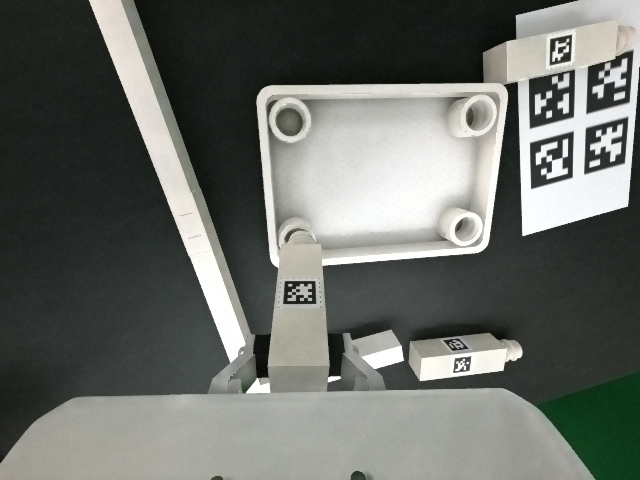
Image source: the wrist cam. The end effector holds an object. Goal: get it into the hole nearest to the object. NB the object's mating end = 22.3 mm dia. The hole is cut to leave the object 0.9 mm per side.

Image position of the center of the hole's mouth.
(297, 241)
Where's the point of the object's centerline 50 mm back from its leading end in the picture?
(300, 280)
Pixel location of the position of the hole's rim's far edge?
(301, 254)
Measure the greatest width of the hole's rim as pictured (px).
28 px
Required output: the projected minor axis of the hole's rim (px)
26 px
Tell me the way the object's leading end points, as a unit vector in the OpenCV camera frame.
[-0.04, -0.58, 0.81]
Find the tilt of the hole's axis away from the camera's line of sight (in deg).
17.1°
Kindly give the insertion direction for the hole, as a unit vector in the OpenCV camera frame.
[-0.13, -0.28, 0.95]
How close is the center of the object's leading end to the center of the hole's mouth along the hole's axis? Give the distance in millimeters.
Hard to tell at this size: about 0 to 24 mm. A closer look would help.
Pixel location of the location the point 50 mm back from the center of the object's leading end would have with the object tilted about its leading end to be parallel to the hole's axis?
(306, 260)
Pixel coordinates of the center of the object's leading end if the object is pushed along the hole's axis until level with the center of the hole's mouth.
(300, 237)
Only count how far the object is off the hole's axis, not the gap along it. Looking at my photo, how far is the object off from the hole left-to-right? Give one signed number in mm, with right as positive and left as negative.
+3.2 mm
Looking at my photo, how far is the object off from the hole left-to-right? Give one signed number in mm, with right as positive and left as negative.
+3.2 mm
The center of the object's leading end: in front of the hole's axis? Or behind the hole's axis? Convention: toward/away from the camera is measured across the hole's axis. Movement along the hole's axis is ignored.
In front
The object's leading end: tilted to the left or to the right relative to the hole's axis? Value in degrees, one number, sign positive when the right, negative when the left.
+8.7
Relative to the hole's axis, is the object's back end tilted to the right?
No
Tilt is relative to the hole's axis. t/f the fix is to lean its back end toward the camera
true
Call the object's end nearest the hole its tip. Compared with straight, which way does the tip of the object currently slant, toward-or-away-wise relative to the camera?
Toward the camera
